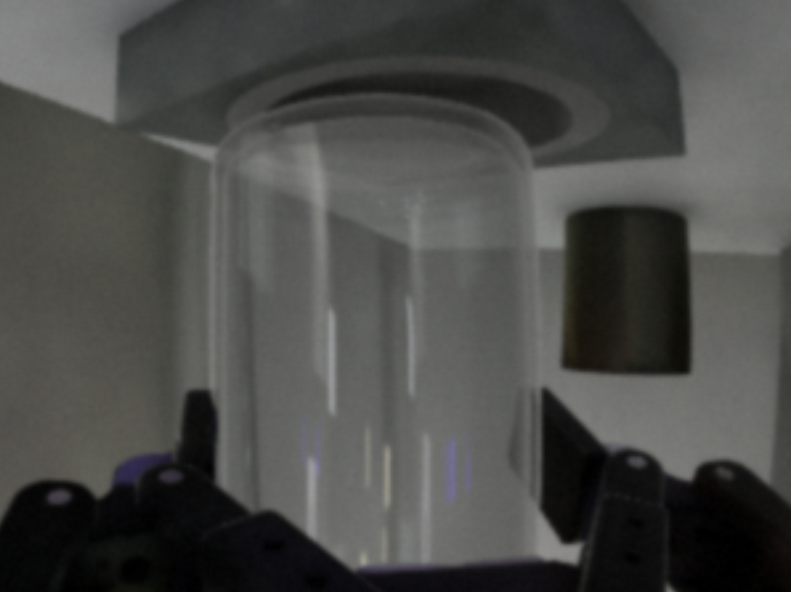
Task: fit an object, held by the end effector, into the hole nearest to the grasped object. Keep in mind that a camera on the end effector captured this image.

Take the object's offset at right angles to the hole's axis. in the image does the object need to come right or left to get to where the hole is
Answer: right

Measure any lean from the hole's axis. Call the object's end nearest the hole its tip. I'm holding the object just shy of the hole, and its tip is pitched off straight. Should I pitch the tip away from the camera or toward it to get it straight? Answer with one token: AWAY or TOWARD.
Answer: TOWARD

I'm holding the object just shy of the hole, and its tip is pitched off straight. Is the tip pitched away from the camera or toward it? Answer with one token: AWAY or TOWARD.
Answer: AWAY

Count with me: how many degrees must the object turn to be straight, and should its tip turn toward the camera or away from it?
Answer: 4 degrees, toward the camera.
